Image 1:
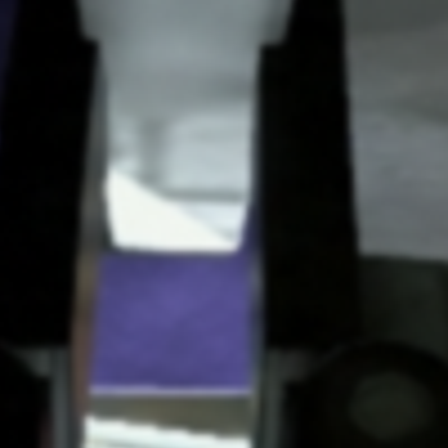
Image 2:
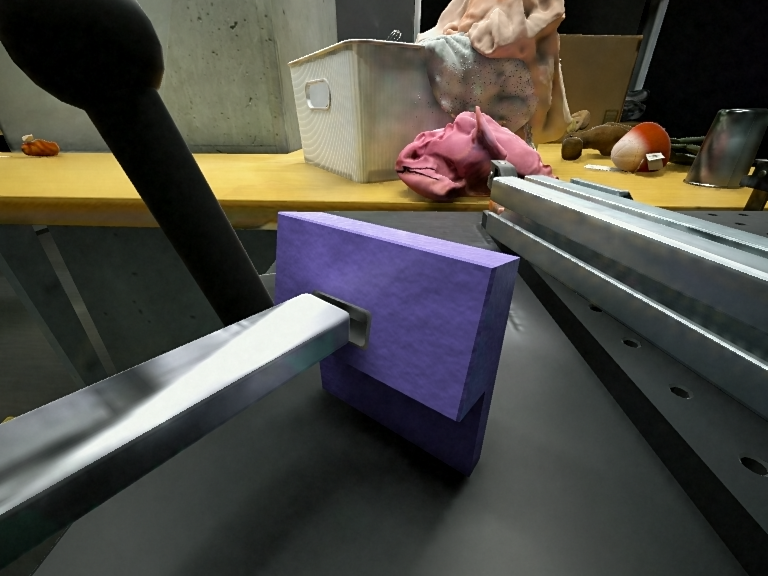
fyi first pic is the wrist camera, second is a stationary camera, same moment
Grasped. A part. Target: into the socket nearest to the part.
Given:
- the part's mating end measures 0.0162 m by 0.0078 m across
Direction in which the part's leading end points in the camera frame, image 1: [-0.09, 0.37, 0.92]
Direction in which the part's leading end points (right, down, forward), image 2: [0.58, -0.31, 0.76]
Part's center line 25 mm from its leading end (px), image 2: (237, 363)
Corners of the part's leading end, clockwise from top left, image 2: (306, 291), (354, 310), (353, 339), (307, 318)
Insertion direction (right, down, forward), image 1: [-0.10, 0.23, 0.97]
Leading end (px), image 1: (178, 220)
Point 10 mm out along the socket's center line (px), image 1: (161, 214)
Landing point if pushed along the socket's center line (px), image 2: (331, 313)
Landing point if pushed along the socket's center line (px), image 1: (178, 220)
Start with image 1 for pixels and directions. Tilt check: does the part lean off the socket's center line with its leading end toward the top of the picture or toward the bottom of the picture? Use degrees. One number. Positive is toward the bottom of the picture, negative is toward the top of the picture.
8
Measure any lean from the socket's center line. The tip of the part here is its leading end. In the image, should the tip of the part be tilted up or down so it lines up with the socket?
up
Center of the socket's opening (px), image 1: (160, 216)
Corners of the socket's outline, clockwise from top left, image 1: (94, 179), (227, 182), (225, 252), (91, 249)
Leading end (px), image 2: (329, 314)
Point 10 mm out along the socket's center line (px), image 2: (307, 329)
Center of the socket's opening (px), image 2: (338, 318)
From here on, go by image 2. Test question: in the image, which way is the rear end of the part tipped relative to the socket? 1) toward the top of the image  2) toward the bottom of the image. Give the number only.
2
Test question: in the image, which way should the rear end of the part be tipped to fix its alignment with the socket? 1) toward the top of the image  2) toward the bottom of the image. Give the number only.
1
